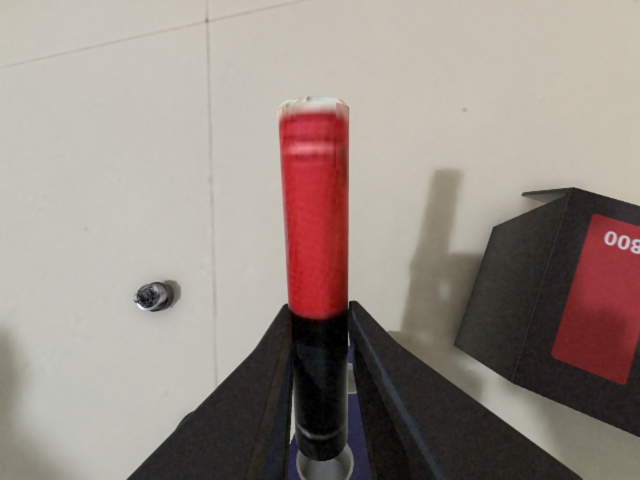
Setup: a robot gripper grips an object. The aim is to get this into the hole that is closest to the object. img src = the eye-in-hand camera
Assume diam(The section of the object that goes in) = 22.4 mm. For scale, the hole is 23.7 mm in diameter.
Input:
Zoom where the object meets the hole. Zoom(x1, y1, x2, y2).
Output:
zoom(190, 230, 440, 480)
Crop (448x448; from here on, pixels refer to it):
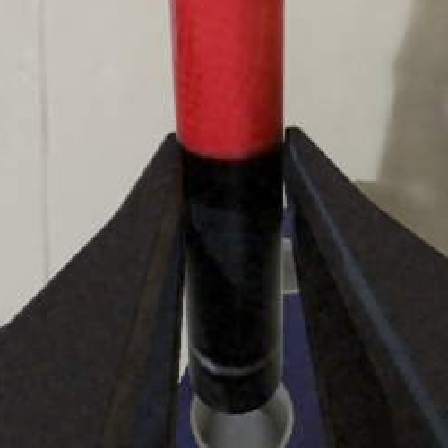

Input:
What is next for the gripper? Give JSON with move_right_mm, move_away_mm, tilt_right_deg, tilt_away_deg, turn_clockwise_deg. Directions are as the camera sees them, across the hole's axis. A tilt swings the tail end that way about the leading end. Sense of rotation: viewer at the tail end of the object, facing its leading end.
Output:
{"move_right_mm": 1.5, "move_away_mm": 2.0, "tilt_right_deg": 1, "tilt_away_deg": 0, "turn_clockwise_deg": 0}
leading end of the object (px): (235, 372)
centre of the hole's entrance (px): (241, 410)
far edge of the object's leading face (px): (235, 332)
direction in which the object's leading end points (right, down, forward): [0.02, 0.97, 0.26]
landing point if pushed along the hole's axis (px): (235, 418)
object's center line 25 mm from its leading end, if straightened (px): (235, 288)
